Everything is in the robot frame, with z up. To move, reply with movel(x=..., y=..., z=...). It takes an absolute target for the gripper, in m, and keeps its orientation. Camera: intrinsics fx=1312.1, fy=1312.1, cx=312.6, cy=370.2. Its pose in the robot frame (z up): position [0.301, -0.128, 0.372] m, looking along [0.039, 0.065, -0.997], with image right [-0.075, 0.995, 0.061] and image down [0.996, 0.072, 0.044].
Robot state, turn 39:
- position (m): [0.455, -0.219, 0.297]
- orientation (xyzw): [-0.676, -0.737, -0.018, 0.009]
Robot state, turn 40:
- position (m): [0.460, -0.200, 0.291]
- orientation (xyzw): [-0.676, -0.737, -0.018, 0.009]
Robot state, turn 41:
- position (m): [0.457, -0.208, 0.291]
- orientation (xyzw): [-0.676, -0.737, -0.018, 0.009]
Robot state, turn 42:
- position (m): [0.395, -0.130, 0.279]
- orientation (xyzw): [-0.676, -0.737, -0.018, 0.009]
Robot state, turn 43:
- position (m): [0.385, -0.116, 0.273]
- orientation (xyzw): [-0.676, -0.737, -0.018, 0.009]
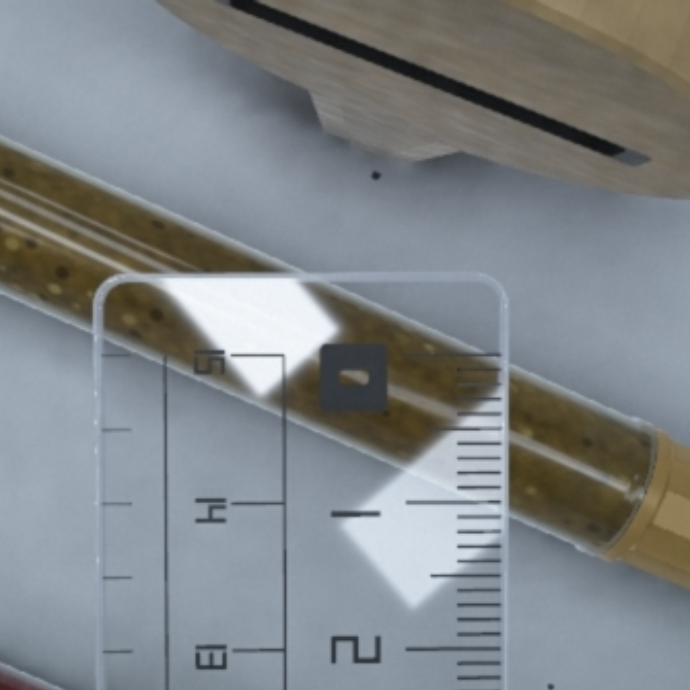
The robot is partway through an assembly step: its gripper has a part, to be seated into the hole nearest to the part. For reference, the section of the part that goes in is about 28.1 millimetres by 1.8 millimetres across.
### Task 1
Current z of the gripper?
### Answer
0.273
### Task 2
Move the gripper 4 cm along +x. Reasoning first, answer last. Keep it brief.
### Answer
Now at [0.385, -0.116, 0.273]
Move by [0.040, 0.000, 0.000]
x: 0.385 + 0.040 = 0.425
y: -0.116 + 0.000 = -0.116
z: 0.273 + 0.000 = 0.273
So: movel(x=0.425, y=-0.116, z=0.273)
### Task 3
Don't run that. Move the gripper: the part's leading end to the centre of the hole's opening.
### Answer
movel(x=0.370, y=-0.107, z=0.265)
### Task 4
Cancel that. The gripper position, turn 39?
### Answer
[0.455, -0.219, 0.297]
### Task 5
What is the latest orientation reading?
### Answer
[-0.676, -0.737, -0.018, 0.009]
